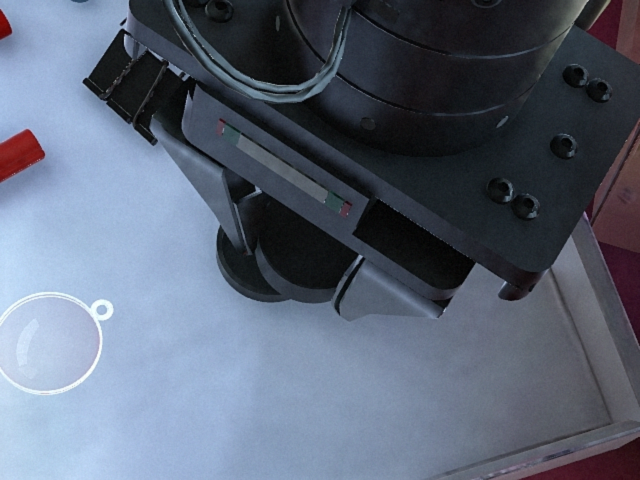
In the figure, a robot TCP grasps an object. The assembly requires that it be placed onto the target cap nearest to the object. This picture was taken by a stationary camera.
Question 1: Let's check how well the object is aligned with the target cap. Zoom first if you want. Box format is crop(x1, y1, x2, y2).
crop(160, 120, 460, 420)
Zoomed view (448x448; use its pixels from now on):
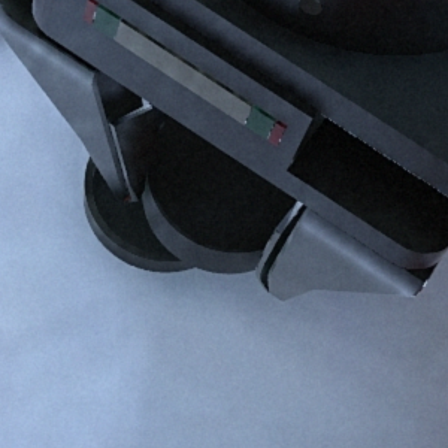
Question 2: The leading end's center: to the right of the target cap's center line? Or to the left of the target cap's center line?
right
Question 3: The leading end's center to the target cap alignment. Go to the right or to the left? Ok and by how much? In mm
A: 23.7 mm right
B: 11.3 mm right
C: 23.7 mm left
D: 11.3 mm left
D
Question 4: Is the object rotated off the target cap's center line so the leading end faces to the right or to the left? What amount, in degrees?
1 deg left
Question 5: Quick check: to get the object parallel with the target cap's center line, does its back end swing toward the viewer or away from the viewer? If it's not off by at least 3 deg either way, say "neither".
neither
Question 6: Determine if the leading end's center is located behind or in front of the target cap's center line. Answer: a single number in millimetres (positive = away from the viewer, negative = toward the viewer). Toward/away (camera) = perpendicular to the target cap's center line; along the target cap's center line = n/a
-2.1
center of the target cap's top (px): (166, 183)
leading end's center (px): (225, 195)
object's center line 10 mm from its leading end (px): (232, 175)
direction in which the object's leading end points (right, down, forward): [-0.12, 0.36, 0.92]
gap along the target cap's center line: 6.5 mm
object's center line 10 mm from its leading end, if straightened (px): (231, 175)
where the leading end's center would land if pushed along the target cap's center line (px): (221, 207)
